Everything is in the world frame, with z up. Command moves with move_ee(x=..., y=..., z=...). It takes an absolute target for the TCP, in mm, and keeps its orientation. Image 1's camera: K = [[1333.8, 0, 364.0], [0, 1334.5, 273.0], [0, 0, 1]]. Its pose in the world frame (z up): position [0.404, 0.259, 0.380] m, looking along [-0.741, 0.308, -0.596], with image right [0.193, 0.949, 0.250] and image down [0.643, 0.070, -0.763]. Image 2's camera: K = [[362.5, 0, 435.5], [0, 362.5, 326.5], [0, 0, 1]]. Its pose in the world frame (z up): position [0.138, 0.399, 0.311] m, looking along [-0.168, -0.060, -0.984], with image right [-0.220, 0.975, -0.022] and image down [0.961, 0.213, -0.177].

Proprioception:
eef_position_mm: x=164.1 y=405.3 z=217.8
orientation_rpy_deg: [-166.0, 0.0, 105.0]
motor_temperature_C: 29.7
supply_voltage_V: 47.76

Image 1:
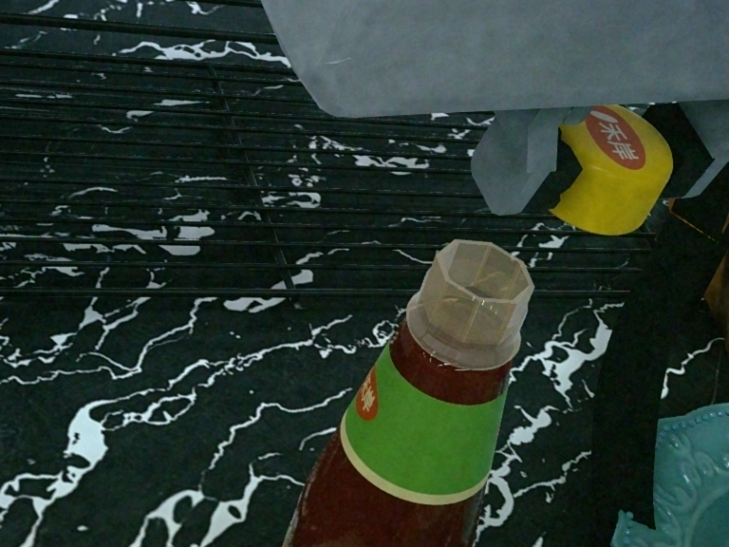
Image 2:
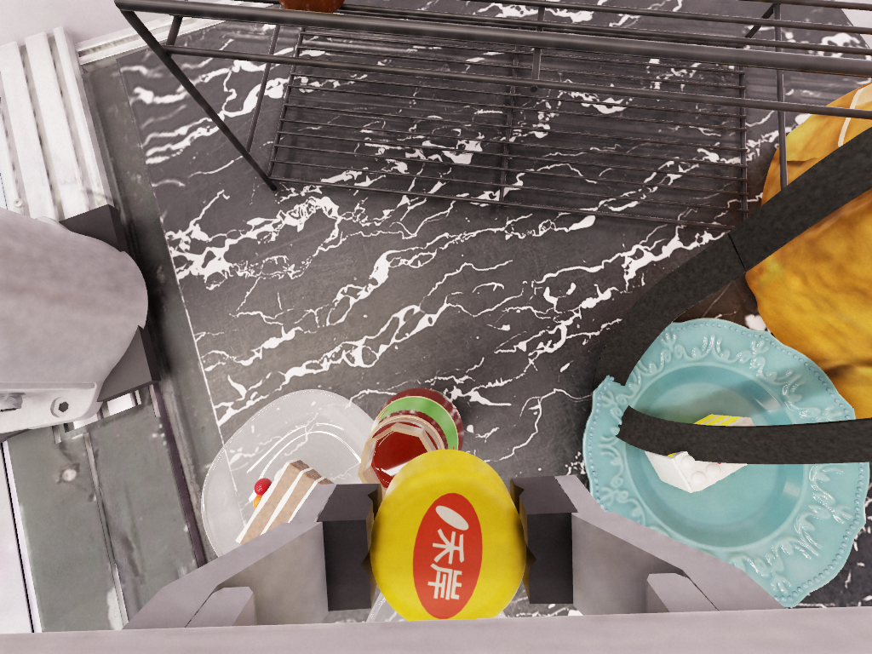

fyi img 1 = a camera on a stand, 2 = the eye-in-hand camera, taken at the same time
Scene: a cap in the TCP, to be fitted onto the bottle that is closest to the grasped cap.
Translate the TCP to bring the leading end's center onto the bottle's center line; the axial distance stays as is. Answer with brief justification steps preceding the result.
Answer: Now at x=164.1 y=405.3 z=217.8
Move by x=-1.8 y=-16.2 z=0.0
x: 164.1 - 1.8 = 162.3
y: 405.3 - 16.2 = 389.1
z: 217.8 + 0.0 = 217.8
So: move_ee(x=162.3, y=389.1, z=217.8)
